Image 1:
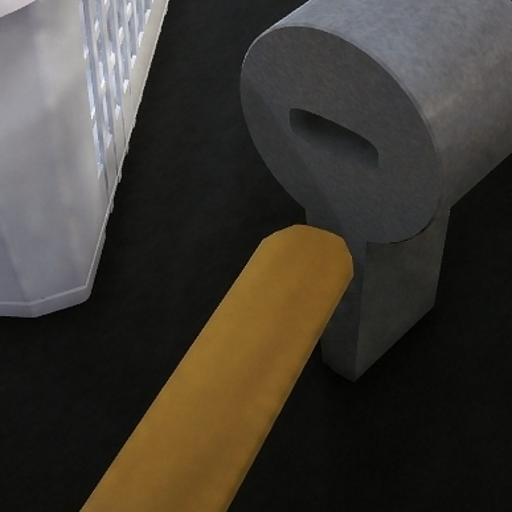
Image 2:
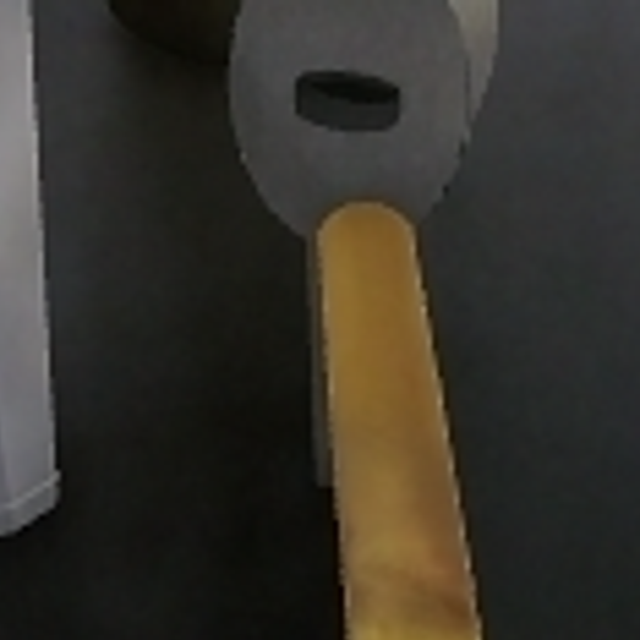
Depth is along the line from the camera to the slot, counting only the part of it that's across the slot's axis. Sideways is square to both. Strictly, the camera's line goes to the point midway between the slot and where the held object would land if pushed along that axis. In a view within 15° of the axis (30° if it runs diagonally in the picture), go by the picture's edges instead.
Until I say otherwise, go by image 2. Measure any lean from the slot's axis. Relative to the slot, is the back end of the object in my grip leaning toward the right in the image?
Yes

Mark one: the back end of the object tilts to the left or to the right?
right

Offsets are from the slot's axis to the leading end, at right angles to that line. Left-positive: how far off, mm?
-12.6 mm

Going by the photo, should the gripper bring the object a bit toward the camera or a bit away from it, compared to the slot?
A bit toward the camera, 8.9 mm.

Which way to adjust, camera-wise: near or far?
Near.
